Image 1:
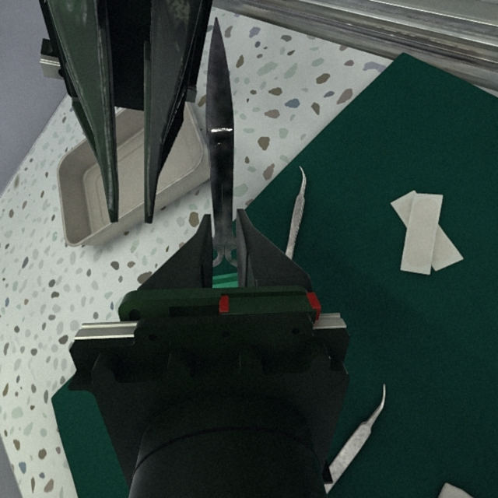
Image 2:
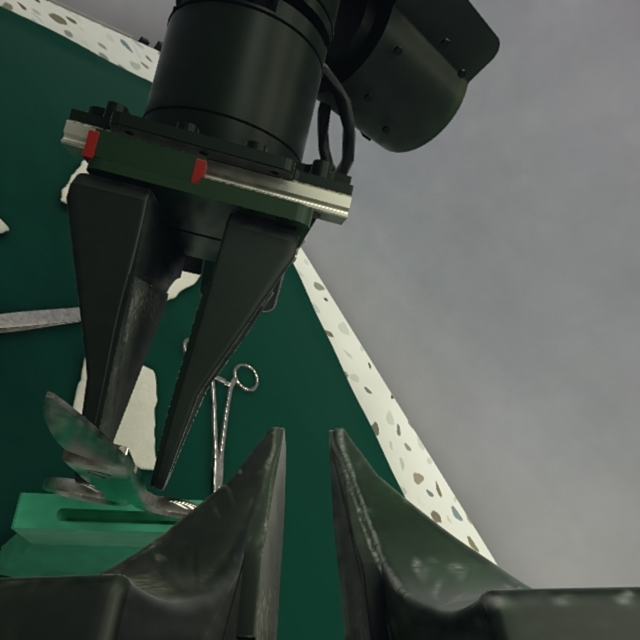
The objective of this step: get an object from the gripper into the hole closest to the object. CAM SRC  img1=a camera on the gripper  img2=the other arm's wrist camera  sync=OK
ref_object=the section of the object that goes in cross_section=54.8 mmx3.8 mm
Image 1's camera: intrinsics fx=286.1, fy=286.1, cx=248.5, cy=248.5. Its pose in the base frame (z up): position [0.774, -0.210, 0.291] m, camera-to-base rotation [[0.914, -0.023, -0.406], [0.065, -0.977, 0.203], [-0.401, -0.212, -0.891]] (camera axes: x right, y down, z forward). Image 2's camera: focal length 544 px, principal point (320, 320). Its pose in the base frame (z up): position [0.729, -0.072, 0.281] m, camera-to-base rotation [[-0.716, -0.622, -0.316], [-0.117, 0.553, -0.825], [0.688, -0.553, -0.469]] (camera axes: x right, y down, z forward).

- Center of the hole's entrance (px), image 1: (225, 280)
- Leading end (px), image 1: (224, 267)
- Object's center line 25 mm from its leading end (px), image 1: (224, 243)
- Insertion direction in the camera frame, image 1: [-0.04, 0.57, 0.82]
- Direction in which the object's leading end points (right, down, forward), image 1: [-0.04, 0.66, 0.75]
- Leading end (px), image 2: (135, 504)
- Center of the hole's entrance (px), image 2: (136, 517)
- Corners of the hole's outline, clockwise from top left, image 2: (57, 507), (212, 513), (211, 526), (54, 521)
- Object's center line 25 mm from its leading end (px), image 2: (129, 497)
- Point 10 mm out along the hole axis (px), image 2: (135, 512)
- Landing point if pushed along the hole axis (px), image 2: (137, 515)
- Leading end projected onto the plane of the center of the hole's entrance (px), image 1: (225, 280)

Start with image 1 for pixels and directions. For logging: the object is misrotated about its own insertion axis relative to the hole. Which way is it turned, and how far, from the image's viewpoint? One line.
clockwise 8 degrees

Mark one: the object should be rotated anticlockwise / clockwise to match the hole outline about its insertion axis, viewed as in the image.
anticlockwise

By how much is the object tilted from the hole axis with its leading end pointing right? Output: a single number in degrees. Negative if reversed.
-1

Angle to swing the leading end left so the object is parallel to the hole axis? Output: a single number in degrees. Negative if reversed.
-1

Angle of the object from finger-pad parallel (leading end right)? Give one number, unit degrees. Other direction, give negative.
1

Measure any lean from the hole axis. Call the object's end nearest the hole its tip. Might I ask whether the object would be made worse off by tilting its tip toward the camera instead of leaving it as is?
Yes

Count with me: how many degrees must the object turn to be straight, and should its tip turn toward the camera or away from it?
6 degrees, away from the camera.

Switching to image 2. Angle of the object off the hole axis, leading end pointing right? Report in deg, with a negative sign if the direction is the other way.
1
